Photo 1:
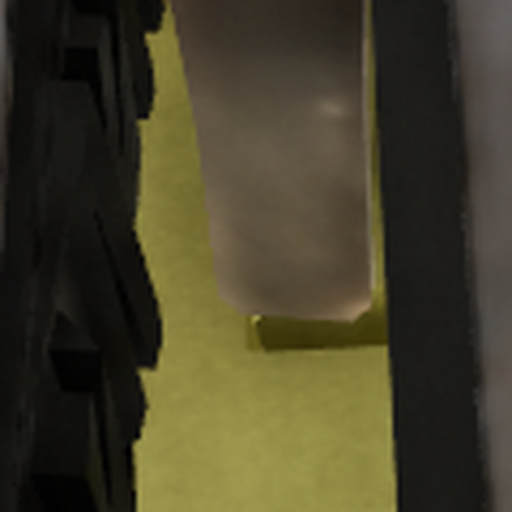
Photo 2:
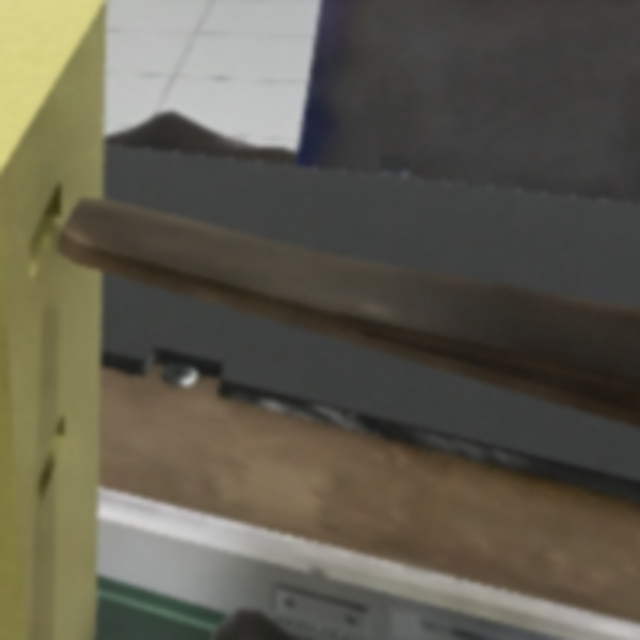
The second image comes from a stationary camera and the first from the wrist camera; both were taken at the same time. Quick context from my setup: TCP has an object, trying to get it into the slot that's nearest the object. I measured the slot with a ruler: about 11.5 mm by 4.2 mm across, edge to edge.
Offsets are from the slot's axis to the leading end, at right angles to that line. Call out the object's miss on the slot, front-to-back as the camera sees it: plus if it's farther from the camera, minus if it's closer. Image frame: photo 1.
+1.0 mm
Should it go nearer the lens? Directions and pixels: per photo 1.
Yes
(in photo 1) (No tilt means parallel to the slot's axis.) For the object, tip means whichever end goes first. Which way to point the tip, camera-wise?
Away from the camera.
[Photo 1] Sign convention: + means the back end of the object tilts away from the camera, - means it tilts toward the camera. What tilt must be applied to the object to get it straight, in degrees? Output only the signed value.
-6
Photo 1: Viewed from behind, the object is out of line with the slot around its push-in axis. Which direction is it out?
Clockwise
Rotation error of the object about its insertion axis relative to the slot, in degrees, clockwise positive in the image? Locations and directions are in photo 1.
+7
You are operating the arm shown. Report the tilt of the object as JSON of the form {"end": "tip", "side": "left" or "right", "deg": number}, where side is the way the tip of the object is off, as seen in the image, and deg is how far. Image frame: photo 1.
{"end": "tip", "side": "left", "deg": 4}
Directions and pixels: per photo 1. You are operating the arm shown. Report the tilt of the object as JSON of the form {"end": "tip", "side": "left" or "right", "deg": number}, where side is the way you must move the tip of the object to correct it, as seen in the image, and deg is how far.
{"end": "tip", "side": "right", "deg": 4}
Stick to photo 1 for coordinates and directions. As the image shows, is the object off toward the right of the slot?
No
